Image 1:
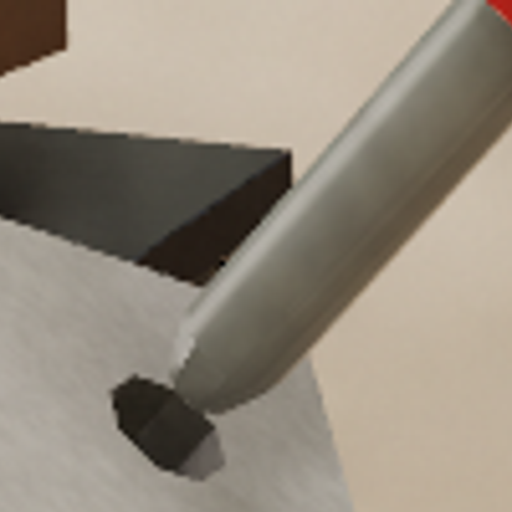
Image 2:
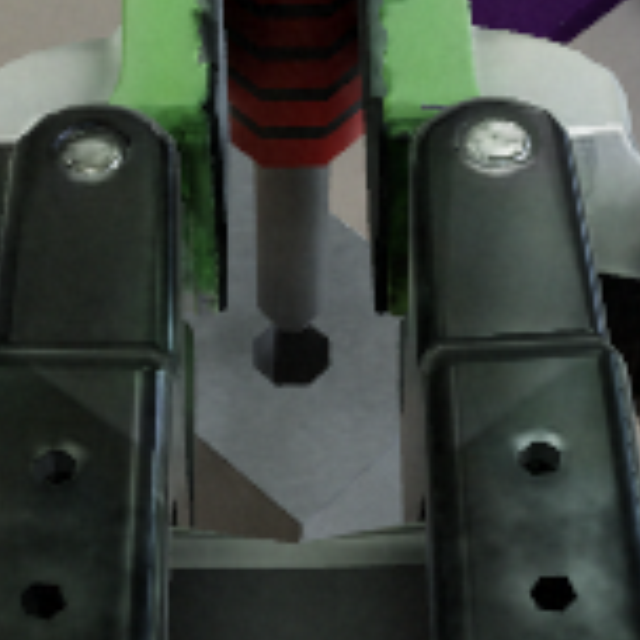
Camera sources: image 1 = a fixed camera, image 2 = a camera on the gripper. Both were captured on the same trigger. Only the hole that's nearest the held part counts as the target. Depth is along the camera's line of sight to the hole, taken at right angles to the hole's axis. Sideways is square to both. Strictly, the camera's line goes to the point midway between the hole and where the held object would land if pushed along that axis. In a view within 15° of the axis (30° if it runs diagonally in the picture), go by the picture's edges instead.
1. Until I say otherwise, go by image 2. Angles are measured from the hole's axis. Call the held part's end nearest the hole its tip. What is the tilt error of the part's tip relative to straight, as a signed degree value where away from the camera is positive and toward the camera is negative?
-2°

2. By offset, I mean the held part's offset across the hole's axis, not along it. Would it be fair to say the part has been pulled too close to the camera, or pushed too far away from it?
pushed

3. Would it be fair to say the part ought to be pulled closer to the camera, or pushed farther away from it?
pulled

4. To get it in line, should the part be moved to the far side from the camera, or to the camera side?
To the camera side, 2.3 mm.
